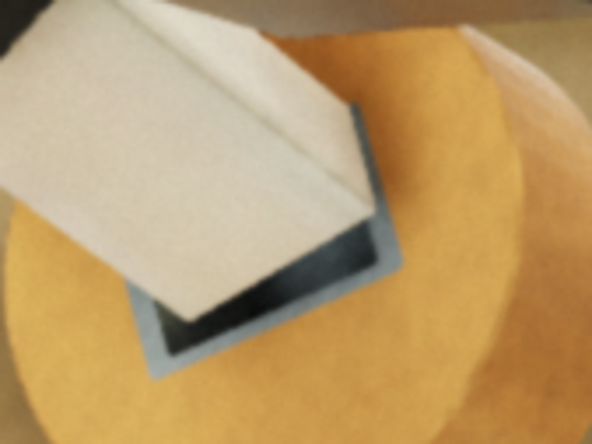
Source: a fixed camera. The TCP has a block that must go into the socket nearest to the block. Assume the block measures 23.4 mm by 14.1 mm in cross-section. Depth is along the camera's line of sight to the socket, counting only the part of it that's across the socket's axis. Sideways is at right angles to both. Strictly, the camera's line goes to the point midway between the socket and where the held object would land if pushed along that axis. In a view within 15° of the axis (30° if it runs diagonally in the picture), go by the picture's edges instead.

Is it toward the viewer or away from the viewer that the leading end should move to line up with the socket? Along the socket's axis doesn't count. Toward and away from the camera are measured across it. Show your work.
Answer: Leading end at (269, 215), socket at (254, 241)
Gap along the axis ≈ 5.8 mm
Pushed straight in, it lands at (297, 229)
Its miss has a component of 32.7 px toward the viewer
Scale that way ≈ 8.41 px/mm
Offset = 32.7 / 8.41 = 3.9 mm
=> Away

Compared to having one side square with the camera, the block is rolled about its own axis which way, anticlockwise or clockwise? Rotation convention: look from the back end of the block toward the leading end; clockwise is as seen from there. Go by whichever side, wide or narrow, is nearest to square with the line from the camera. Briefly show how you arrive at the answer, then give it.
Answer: Across its leading end, its midline runs from (175, 271) to (365, 159)
Square to the camera, that would run from (198, 308) to (341, 122)
So it's rolled about 29° clockwise
=> Clockwise

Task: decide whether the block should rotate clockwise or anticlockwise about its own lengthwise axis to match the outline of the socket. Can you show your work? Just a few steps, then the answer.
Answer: Across its leading end, its midline runs from (175, 271) to (365, 159)
Matched to the socket, that would run from (174, 262) to (366, 167)
So it's rolled about 5° anticlockwise
=> Clockwise

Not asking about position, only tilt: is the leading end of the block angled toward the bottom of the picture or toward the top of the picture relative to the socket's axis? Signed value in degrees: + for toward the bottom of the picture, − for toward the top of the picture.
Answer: 8

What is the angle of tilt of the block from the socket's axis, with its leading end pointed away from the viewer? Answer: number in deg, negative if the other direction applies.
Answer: -12

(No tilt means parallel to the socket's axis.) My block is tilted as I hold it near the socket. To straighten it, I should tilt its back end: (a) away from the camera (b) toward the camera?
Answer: b

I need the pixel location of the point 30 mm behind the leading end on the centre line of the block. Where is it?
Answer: (93, 80)

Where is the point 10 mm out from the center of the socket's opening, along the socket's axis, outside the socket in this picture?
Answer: (205, 218)

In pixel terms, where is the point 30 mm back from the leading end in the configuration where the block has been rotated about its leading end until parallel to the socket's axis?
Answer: (118, 139)
